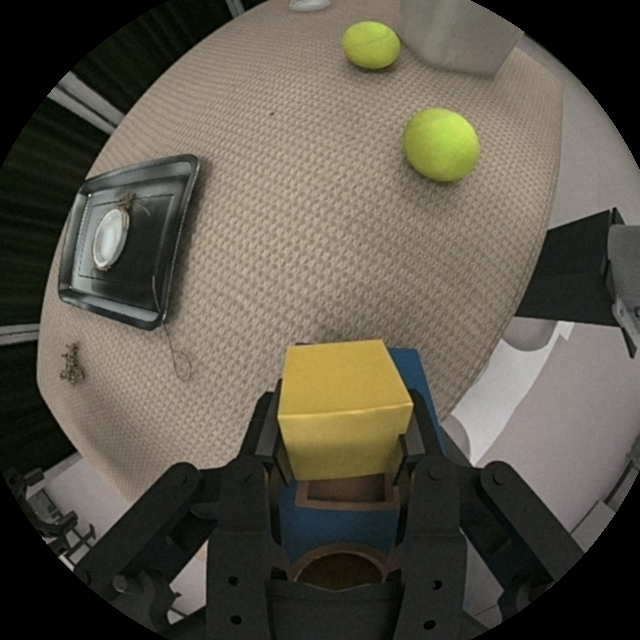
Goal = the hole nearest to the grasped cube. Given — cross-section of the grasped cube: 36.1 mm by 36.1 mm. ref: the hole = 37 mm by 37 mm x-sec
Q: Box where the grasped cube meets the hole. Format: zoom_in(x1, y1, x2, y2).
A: zoom_in(250, 330, 450, 530)
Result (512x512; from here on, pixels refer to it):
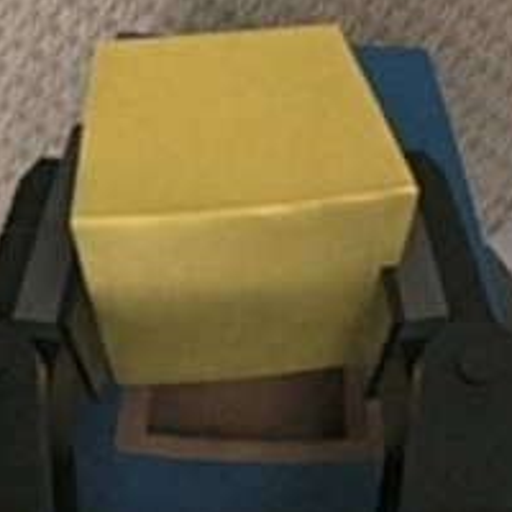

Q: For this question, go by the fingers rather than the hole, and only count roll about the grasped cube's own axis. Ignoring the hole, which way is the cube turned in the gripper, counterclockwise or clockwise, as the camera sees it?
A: It's turned counterclockwise in the gripper.

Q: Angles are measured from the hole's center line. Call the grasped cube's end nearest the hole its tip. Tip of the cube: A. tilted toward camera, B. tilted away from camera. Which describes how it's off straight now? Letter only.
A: A

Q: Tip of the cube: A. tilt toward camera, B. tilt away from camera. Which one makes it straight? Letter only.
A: B

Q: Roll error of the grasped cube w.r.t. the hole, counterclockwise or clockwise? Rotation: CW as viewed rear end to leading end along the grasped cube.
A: counterclockwise

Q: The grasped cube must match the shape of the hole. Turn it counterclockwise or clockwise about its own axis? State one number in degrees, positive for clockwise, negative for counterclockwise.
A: 8

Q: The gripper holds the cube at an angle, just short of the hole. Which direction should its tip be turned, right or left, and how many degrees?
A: Left, 5 degrees

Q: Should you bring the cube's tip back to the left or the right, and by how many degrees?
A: The left, 5°

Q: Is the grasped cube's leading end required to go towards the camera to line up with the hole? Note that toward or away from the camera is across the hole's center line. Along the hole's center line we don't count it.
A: yes

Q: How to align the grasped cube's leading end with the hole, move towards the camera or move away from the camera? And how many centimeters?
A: towards, 0.33 cm

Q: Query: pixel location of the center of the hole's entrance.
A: [258, 343]

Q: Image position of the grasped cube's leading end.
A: [232, 282]

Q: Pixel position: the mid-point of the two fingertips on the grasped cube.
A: [232, 192]

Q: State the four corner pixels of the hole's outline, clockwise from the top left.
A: [163, 250], [355, 258], [368, 439], [138, 433]

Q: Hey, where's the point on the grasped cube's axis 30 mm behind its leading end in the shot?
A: [231, 142]

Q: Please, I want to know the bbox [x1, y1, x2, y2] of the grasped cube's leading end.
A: [115, 193, 370, 387]

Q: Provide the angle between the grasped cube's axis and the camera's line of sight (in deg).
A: 36°

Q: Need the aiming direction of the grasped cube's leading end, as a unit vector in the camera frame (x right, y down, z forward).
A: [0.06, 0.90, 0.43]

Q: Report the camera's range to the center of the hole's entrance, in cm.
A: 11.5 cm

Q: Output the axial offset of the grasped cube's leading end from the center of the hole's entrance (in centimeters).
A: 1.50 cm

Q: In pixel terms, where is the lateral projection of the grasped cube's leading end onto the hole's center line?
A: [268, 306]

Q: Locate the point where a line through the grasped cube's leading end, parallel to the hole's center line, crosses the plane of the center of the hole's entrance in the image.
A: [226, 320]
